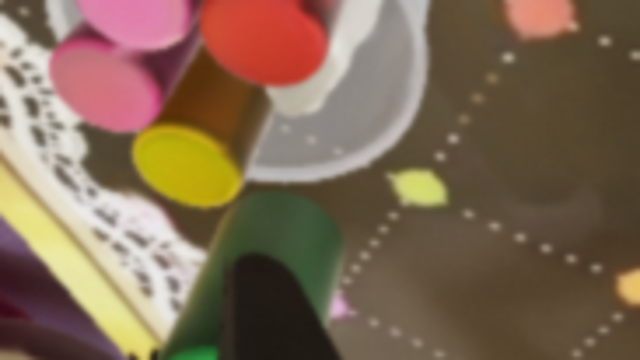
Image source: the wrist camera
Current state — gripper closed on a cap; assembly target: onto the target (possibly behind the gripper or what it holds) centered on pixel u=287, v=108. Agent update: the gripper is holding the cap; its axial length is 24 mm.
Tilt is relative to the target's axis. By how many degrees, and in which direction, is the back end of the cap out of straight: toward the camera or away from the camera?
12.3°, toward the camera
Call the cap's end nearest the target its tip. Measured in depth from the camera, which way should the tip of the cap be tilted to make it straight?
Toward the camera
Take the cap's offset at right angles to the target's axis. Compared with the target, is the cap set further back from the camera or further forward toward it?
Further back
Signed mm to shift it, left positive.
5.7 mm
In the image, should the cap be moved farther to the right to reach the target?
No
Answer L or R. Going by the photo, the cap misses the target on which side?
R
